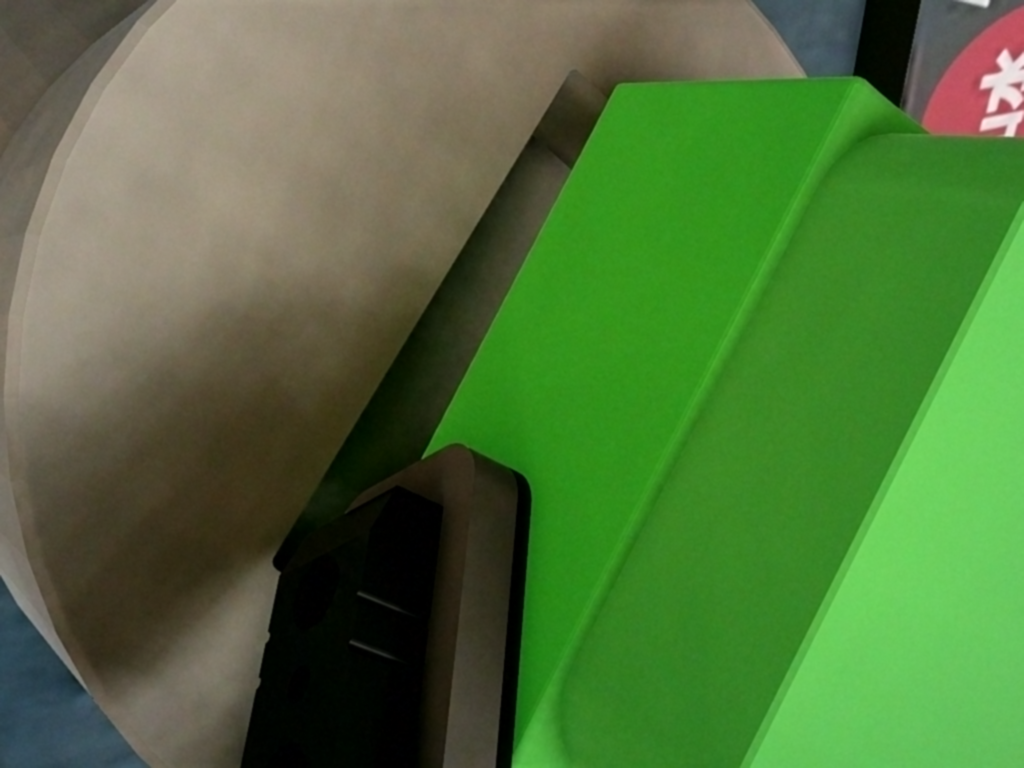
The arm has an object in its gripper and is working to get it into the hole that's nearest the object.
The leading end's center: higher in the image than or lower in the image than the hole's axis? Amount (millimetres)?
1 mm lower

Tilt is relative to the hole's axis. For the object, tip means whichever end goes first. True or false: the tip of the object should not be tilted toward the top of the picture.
True

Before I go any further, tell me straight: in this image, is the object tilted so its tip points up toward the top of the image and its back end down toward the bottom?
Yes

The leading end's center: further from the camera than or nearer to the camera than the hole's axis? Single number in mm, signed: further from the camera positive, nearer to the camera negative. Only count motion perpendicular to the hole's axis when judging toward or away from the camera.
0

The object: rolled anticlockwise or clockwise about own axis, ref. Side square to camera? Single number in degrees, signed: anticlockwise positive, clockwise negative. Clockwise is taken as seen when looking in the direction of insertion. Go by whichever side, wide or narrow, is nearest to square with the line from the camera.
-7

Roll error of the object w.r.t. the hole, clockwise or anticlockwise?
Anticlockwise

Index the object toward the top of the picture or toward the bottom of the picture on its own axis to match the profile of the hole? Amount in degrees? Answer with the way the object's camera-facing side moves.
8° up

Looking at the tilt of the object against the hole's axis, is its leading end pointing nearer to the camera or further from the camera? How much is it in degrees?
1° further
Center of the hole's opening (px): (542, 386)
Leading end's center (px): (586, 399)
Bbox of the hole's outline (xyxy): [267, 63, 757, 708]
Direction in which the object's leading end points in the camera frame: [-0.49, -0.20, 0.85]
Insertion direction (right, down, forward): [-0.53, -0.06, 0.85]
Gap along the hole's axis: 9 mm
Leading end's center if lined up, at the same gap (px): (584, 391)
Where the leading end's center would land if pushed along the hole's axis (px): (544, 394)
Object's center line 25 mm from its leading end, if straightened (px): (740, 419)
